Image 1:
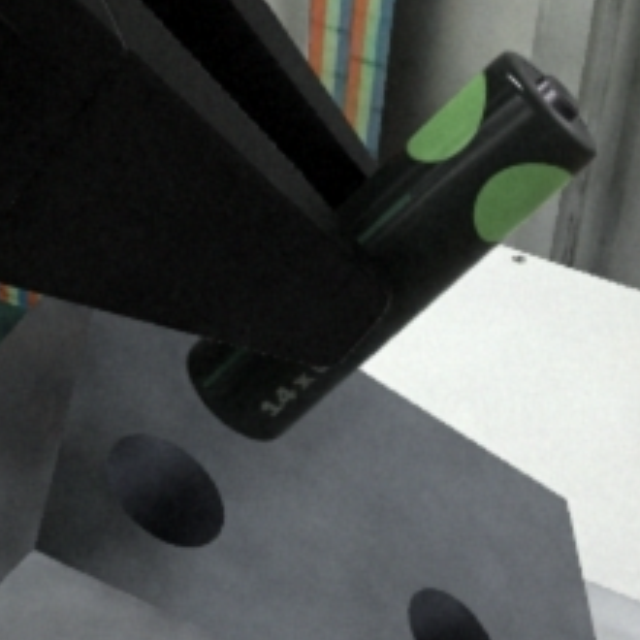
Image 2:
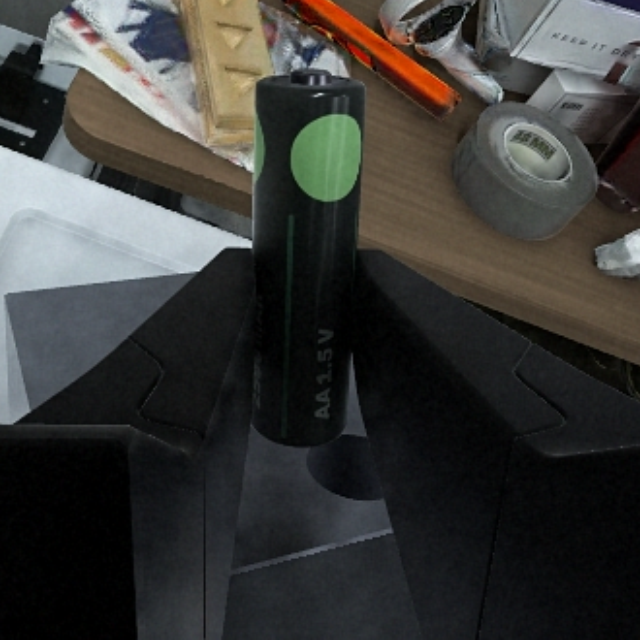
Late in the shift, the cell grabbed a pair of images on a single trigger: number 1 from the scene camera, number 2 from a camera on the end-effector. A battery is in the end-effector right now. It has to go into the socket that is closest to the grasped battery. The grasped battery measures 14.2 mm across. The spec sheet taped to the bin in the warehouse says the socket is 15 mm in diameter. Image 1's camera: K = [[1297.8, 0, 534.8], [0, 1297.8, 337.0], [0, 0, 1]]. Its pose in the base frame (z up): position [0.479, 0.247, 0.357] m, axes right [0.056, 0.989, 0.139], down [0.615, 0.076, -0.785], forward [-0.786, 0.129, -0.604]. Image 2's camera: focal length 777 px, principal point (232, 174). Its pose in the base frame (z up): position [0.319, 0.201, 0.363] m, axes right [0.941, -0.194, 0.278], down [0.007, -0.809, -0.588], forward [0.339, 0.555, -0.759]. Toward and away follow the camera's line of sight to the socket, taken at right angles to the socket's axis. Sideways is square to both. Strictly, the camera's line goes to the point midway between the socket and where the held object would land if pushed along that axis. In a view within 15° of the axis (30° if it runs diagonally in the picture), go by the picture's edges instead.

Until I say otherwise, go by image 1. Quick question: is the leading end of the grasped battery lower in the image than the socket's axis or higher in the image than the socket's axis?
Higher
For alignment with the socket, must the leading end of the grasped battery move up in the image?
No
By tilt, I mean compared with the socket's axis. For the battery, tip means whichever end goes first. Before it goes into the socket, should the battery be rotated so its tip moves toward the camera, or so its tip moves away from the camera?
It should be rotated so its tip moves away from the camera.
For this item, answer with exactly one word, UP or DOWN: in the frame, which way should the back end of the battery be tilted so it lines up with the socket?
UP
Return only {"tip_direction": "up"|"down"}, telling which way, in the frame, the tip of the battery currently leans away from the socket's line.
{"tip_direction": "up"}
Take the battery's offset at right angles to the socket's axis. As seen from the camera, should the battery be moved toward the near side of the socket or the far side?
near
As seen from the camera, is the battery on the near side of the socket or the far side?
far
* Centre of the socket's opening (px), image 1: (167, 489)
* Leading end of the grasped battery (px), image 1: (233, 394)
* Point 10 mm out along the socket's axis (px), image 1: (222, 434)
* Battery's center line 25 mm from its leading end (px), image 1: (387, 253)
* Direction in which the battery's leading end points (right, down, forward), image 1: [-0.73, 0.61, 0.32]
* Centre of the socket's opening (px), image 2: (356, 465)
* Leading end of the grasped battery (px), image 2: (297, 421)
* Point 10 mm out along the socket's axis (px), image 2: (363, 408)
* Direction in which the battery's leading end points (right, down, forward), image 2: [-0.01, 0.96, 0.26]
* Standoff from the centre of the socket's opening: 8 mm
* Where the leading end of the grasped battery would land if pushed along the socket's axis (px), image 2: (293, 470)
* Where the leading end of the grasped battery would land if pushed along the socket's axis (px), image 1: (189, 439)
